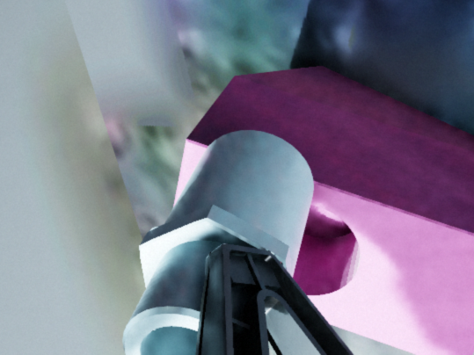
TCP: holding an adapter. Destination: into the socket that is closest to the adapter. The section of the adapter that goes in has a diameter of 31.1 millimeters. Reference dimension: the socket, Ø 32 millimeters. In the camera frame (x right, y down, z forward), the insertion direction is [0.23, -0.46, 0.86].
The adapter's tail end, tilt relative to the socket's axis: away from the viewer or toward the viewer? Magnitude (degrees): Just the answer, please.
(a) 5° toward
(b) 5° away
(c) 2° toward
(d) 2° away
d
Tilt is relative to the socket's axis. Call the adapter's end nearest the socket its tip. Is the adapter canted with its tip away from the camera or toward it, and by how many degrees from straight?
Tip toward the camera, 2°
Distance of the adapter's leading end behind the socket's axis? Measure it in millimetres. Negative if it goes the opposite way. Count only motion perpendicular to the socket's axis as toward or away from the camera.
-19.5
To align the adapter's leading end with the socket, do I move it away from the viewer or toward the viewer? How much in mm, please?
away, 19.5 mm
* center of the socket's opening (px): [303, 251]
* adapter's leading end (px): [255, 180]
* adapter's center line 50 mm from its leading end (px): [201, 317]
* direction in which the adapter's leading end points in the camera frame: [0.20, -0.50, 0.84]
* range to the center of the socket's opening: 18.6 cm
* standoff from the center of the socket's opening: 4.6 mm
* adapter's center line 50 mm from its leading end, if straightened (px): [192, 307]
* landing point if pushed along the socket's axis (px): [259, 172]
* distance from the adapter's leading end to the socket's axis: 27.5 mm
